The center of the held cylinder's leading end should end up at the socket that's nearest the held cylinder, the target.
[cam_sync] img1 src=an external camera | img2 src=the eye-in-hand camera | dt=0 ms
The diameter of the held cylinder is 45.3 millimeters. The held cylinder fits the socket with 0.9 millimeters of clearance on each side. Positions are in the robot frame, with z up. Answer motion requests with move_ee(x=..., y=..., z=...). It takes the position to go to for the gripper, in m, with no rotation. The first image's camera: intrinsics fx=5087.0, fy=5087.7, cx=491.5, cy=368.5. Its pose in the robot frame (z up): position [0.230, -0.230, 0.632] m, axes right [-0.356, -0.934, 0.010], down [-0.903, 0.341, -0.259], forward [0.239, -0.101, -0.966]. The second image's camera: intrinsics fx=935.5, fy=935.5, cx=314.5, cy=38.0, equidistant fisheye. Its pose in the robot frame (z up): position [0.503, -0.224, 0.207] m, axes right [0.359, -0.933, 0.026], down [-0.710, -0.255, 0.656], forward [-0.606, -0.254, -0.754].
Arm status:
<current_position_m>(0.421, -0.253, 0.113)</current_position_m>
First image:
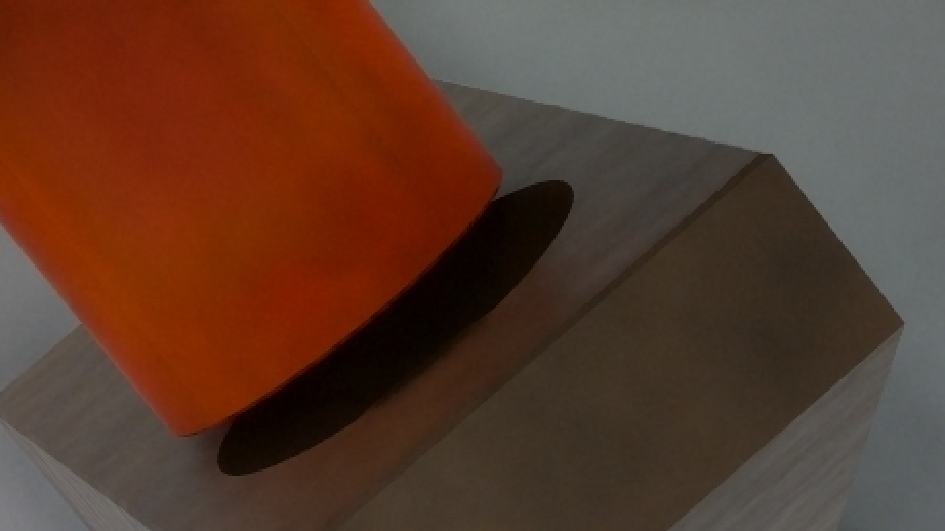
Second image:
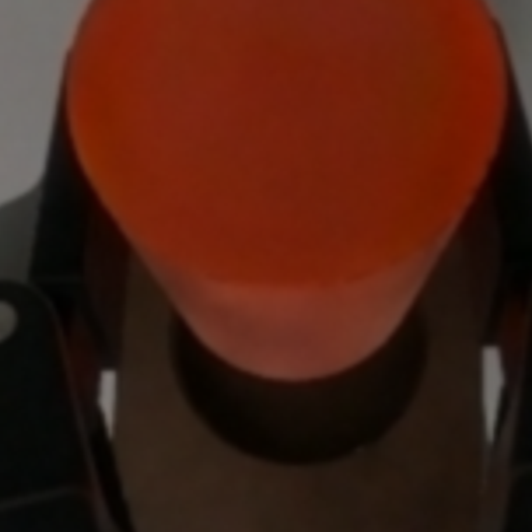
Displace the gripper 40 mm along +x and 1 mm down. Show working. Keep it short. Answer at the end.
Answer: Now at (0.421, -0.253, 0.113)
Move by (0.040, 0.000, -0.001)
x: 0.421 + 0.040 = 0.461
y: -0.253 + 0.000 = -0.253
z: 0.113 - 0.001 = 0.112
=> move_ee(x=0.461, y=-0.253, z=0.112)
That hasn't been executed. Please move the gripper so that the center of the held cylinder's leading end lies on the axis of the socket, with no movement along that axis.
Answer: move_ee(x=0.415, y=-0.256, z=0.126)
